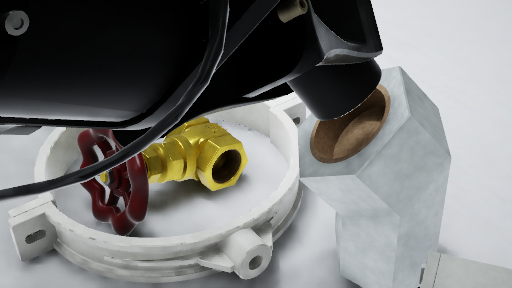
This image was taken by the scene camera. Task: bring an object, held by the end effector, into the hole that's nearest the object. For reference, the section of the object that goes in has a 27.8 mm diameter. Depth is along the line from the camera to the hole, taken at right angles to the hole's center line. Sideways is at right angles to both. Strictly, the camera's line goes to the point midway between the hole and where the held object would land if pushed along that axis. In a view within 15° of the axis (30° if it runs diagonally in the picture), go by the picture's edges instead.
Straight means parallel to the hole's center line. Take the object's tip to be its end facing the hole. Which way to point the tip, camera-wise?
Away from the camera.
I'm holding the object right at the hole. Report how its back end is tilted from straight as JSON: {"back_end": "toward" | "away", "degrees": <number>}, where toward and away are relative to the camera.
{"back_end": "away", "degrees": 9}
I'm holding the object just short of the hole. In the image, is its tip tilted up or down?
Down
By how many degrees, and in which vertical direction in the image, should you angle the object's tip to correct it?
7° up
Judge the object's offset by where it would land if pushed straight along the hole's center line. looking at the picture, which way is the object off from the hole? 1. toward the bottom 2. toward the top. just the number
2
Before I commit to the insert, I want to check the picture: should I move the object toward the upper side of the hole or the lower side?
Move it toward the lower side in the picture.
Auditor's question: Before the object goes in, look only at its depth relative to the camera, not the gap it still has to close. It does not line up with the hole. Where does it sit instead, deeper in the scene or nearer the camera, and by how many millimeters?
Nearer the camera, 2.5 mm
